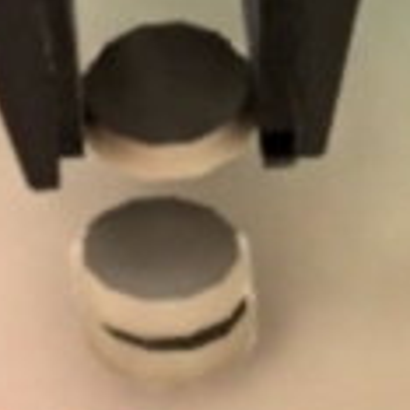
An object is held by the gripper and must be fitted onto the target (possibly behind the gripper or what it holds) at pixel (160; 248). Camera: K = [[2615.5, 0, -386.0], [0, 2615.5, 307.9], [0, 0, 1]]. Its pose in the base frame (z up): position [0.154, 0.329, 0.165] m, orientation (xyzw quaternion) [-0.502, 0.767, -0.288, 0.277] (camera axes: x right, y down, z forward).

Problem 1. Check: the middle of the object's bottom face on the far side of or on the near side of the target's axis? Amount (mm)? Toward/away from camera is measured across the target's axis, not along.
far side, 3.9 mm
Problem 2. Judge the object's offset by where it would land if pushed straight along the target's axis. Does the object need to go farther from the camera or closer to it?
Closer to the camera, by 3.9 mm.
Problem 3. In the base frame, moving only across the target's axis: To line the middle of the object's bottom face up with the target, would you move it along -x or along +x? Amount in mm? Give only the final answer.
-x, 3.1 mm
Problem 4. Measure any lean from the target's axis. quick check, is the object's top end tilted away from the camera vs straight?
no
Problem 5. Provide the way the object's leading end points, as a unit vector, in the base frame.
[0.15, -0.13, -0.98]
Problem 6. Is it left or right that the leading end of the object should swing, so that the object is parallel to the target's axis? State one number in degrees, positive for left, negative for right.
3
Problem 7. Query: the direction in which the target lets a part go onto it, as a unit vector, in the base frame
[0.00, 0.00, -1.00]
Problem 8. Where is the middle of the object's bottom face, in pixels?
(168, 115)
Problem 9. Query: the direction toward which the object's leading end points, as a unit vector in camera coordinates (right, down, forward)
[0.21, 0.57, 0.79]
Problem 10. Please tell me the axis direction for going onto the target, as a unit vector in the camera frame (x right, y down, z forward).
[0.14, 0.72, 0.68]
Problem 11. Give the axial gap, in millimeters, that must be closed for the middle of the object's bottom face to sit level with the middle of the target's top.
12.5 mm
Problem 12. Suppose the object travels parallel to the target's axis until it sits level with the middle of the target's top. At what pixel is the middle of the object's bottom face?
(167, 219)
